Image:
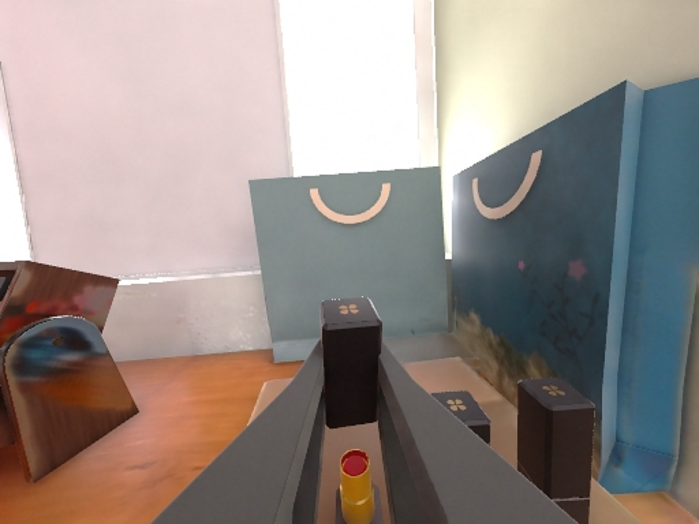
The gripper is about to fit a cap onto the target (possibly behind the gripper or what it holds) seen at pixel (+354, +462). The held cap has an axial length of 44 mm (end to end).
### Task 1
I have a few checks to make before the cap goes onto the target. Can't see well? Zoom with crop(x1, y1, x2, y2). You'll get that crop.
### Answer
crop(190, 254, 460, 524)
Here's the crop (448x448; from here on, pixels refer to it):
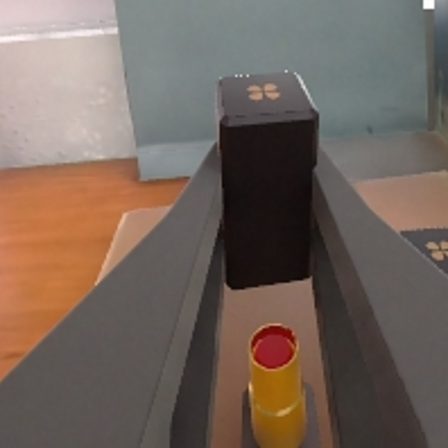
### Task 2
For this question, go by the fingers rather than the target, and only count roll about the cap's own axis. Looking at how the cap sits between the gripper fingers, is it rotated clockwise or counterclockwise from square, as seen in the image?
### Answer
Counterclockwise
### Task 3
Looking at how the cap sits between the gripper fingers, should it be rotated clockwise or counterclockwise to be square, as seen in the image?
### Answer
Clockwise
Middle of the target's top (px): (273, 345)
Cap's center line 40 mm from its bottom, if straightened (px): (252, 94)
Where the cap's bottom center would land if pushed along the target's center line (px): (272, 347)
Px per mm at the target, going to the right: 3.8
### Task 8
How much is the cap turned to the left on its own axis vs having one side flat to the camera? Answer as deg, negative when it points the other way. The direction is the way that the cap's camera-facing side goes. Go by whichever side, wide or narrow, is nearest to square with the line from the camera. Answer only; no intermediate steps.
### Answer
-8
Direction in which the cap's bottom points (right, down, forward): [0.01, 0.95, 0.30]
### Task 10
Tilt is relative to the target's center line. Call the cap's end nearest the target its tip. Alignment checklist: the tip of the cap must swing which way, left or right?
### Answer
right
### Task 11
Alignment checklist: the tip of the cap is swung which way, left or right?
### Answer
left
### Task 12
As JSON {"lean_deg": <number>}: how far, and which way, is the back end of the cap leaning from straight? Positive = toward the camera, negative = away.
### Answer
{"lean_deg": 11}
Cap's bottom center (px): (264, 247)
